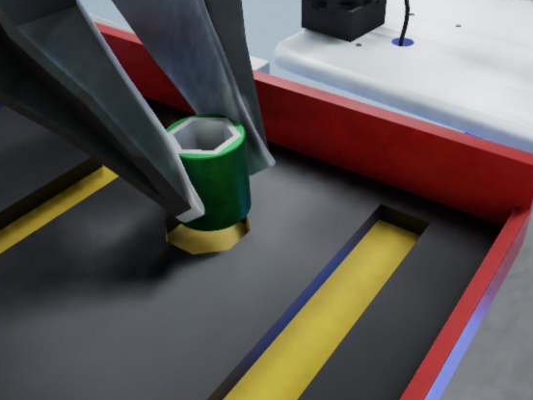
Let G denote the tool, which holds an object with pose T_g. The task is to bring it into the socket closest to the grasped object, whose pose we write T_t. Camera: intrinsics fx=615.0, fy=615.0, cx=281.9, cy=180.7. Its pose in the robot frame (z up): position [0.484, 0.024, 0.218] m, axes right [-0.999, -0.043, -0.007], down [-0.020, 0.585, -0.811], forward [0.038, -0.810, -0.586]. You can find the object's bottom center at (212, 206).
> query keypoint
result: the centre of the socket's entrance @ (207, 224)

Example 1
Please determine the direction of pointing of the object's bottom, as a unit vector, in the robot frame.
[-0.03, -0.02, -1.00]
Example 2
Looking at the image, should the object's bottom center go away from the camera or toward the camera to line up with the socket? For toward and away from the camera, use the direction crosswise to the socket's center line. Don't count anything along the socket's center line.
away
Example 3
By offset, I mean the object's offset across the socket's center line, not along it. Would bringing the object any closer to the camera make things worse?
Yes
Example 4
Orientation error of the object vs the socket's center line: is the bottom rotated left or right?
right
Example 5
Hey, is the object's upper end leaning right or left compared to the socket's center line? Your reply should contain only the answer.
left
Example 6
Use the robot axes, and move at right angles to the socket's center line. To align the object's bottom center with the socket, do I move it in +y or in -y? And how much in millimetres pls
-y, 1.5 mm
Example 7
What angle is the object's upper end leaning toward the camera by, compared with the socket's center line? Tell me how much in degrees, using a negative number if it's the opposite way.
1
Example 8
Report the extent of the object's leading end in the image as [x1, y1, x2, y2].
[173, 183, 251, 232]
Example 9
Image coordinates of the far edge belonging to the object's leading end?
(210, 183)
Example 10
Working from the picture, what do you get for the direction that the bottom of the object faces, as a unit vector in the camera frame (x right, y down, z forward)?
[0.03, 0.80, 0.60]
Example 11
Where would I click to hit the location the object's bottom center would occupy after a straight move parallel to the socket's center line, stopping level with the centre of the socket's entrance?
(214, 228)
